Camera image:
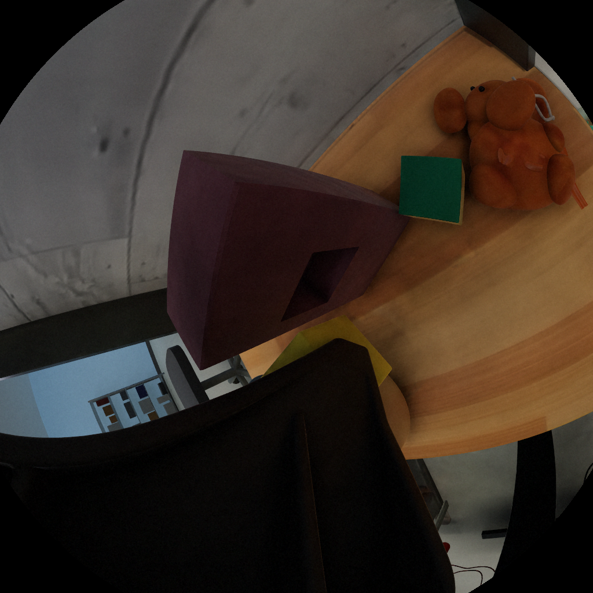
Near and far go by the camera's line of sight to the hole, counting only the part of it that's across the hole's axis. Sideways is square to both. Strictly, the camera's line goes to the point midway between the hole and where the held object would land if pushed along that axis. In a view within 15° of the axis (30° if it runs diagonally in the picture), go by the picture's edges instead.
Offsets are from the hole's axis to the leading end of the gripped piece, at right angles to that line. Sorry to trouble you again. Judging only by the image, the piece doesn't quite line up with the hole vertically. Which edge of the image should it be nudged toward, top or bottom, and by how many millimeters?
Top, 23 mm

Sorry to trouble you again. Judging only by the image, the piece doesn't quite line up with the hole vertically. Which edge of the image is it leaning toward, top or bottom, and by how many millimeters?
Bottom, 23 mm

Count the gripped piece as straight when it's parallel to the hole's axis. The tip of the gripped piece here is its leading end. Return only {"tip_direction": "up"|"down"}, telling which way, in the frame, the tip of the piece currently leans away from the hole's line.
{"tip_direction": "up"}

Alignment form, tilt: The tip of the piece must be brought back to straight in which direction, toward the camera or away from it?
The tip must be brought back 2.2° away from the camera.

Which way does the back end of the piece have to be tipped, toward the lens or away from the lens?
Toward the lens

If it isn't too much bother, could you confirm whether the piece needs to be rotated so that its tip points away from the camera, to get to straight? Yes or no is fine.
Yes

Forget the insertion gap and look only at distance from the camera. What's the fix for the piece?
Move it away from the camera.
